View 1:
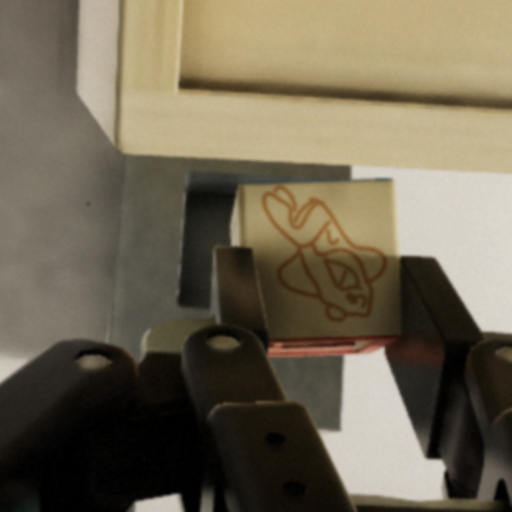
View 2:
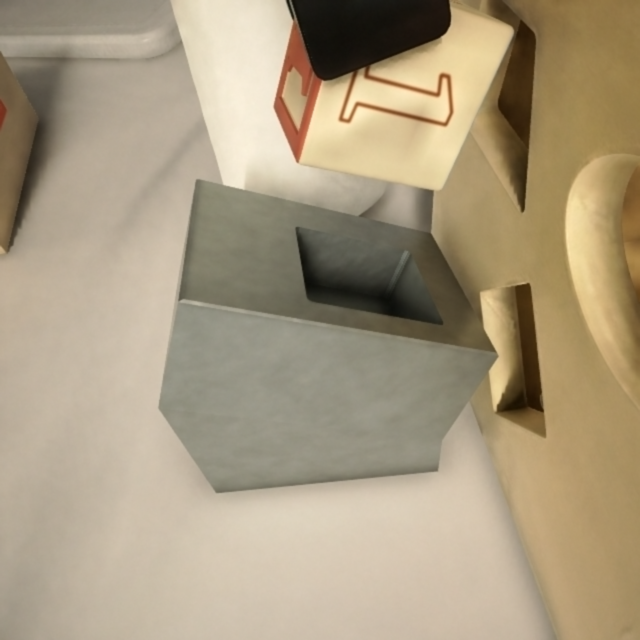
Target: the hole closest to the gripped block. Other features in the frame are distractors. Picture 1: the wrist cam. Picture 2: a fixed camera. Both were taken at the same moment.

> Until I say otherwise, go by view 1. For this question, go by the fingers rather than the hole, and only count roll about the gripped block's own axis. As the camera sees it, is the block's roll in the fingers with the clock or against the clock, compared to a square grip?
against the clock
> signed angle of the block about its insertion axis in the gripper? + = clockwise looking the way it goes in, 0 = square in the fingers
-3.6°
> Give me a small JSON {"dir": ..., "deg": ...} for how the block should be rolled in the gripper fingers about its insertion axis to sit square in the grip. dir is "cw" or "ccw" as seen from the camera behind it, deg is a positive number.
{"dir": "cw", "deg": 3.6}
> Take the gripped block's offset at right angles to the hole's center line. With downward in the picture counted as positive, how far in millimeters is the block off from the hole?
+18 mm
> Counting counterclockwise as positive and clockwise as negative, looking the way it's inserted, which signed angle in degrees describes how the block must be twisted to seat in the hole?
-5.4°
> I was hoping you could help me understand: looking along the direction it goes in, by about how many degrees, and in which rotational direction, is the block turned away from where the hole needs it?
5.4° counterclockwise
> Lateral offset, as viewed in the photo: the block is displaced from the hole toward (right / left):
Right
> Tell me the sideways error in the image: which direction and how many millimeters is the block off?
Right, 9 mm
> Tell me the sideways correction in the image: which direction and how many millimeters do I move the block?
Left, 9 mm
